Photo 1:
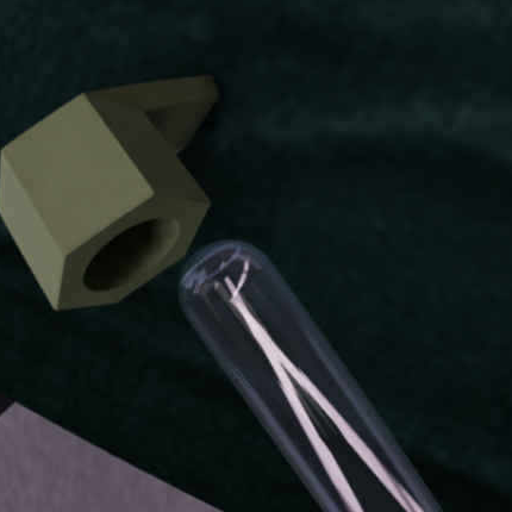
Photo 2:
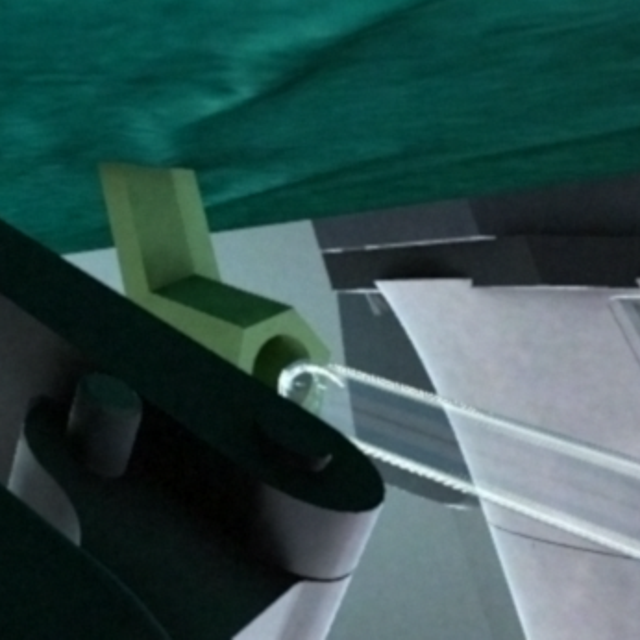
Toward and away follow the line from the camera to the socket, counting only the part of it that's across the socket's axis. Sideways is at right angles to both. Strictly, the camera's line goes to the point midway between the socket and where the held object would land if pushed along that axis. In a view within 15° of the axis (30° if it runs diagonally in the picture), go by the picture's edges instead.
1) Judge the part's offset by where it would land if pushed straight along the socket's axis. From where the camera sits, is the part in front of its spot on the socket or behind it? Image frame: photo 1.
in front
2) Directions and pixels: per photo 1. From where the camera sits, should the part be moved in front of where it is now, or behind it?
behind
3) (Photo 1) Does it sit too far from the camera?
No.
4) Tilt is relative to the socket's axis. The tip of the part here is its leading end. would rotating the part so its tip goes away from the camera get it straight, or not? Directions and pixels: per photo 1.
yes
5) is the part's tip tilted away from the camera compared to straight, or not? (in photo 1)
no
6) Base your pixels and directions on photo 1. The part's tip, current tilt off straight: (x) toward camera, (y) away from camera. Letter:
x
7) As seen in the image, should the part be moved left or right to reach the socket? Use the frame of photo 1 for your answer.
Left
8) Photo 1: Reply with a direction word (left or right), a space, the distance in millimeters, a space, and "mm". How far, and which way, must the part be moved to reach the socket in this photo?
left 11.7 mm
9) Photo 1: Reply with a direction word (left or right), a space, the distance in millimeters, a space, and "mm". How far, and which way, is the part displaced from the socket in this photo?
right 11.7 mm
